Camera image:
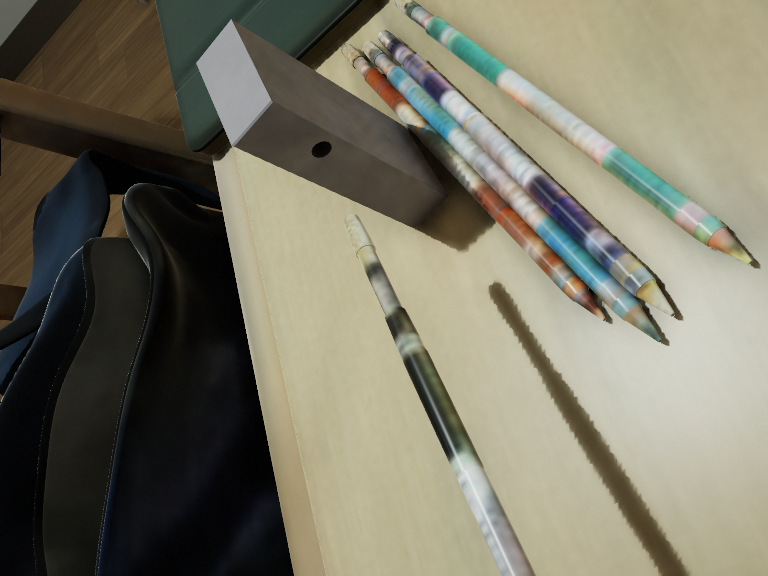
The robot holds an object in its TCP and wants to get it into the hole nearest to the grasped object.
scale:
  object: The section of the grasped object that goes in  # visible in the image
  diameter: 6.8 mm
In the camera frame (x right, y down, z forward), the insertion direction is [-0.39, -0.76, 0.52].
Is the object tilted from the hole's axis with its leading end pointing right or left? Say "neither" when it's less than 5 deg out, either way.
neither
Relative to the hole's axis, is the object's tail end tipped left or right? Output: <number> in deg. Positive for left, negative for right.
1
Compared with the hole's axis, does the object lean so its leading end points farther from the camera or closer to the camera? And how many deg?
Farther, 3 deg
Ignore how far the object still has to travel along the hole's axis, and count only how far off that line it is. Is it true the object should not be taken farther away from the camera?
Yes
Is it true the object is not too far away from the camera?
No
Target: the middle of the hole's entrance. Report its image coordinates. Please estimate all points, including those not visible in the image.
[321, 149]
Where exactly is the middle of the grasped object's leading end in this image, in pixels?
[350, 219]
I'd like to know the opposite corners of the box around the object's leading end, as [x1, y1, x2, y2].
[342, 212, 358, 225]
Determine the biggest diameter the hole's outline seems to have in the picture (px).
21 px
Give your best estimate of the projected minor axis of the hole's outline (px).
15 px
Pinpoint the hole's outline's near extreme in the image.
[318, 142]
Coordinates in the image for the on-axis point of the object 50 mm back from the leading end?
[405, 336]
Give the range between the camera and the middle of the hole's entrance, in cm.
26.4 cm
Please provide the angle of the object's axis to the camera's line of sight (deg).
49 deg
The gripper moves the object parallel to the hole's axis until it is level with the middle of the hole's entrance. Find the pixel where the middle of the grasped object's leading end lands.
[322, 164]
